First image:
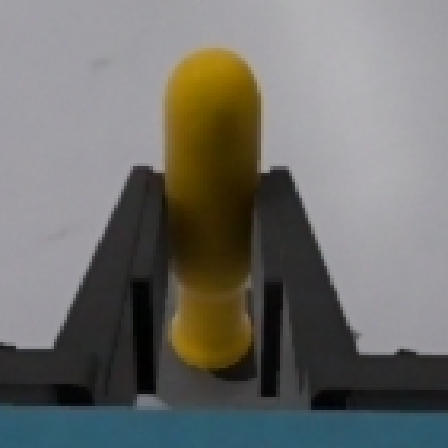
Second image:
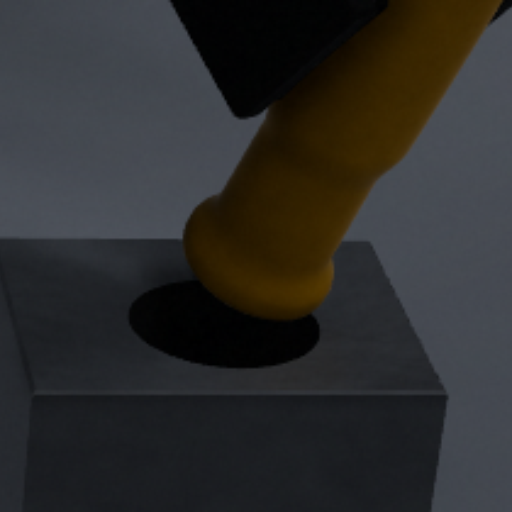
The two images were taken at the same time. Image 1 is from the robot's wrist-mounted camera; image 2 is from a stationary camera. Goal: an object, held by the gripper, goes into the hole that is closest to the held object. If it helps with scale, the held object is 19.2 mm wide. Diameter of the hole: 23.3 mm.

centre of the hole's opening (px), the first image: [235, 332]
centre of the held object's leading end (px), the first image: [211, 337]
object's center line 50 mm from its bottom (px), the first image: [211, 175]
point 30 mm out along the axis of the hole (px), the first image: [247, 296]
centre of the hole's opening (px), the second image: [224, 323]
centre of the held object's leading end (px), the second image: [251, 268]
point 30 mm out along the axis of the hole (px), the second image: [249, 93]
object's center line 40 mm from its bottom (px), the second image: [392, 26]
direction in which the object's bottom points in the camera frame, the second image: [-0.37, 0.66, 0.65]
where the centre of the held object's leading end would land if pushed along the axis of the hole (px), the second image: [247, 302]
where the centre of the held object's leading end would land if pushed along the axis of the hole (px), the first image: [210, 342]
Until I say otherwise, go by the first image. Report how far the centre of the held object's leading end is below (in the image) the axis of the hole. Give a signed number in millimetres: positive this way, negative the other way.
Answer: 2.4
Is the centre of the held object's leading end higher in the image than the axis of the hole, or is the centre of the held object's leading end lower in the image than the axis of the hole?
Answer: lower
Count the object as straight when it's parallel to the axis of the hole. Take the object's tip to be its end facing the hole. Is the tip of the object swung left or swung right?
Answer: It's swung right.
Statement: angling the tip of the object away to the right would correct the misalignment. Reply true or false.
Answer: false
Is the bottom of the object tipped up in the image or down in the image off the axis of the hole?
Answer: down
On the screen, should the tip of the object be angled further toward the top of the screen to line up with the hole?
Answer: Yes
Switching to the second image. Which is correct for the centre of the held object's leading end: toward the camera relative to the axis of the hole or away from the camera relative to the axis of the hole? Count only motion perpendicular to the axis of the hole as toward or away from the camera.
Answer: away
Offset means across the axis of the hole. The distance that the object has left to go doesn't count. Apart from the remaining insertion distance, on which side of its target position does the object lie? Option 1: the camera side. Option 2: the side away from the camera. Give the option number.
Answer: 2
